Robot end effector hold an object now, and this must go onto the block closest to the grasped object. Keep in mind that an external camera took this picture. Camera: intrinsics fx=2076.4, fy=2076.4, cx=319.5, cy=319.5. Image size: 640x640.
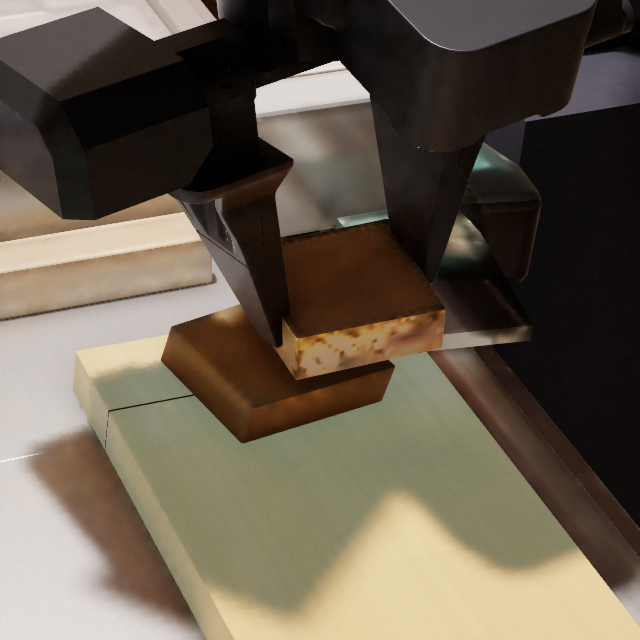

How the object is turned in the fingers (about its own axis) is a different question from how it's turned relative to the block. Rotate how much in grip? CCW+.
+15°
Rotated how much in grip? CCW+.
-15°
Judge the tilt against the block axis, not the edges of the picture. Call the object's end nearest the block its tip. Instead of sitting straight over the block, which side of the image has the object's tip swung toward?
Right
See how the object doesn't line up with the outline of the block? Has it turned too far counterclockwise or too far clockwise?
clockwise
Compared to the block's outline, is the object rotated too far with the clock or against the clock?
with
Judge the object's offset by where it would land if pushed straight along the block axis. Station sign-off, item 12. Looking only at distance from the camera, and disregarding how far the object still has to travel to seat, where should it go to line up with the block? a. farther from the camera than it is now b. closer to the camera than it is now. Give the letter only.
b
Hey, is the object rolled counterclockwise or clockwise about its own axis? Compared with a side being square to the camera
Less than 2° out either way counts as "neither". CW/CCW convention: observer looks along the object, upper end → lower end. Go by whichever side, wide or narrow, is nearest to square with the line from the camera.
counterclockwise
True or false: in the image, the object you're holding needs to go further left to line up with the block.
True
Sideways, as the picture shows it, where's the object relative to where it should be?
Too far right
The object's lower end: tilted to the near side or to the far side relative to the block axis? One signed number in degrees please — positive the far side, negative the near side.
1
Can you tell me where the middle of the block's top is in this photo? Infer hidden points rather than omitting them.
[282, 344]
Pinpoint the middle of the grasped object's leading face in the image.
[339, 320]
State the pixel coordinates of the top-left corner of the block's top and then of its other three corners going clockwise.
[168, 324], [303, 280], [397, 364], [258, 414]
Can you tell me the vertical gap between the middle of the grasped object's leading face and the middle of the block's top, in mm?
7
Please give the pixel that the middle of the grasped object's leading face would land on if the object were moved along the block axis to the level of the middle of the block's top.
[337, 341]
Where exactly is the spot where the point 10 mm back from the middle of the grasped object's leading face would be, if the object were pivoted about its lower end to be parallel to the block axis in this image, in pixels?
[342, 291]
